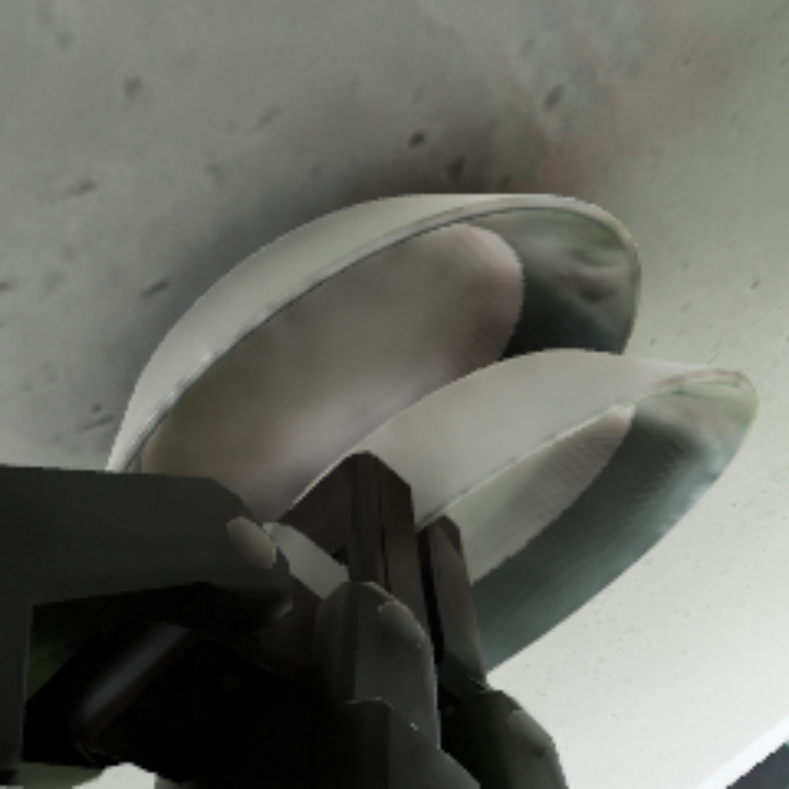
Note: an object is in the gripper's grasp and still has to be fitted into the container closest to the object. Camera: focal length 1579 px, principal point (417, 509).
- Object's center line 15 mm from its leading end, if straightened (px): (474, 559)
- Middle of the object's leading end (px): (416, 478)
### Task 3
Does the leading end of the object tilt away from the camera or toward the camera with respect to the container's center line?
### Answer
Toward
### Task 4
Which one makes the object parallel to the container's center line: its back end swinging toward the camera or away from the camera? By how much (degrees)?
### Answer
Toward, 6°
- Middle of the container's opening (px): (380, 442)
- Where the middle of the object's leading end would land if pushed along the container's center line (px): (394, 447)
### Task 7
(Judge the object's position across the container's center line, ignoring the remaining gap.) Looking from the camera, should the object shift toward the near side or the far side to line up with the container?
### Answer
Near side
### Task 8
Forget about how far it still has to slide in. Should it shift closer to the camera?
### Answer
Yes
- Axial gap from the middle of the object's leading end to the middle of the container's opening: 6.1 mm
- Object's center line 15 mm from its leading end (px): (476, 562)
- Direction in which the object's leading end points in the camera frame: [-0.55, -0.78, 0.30]
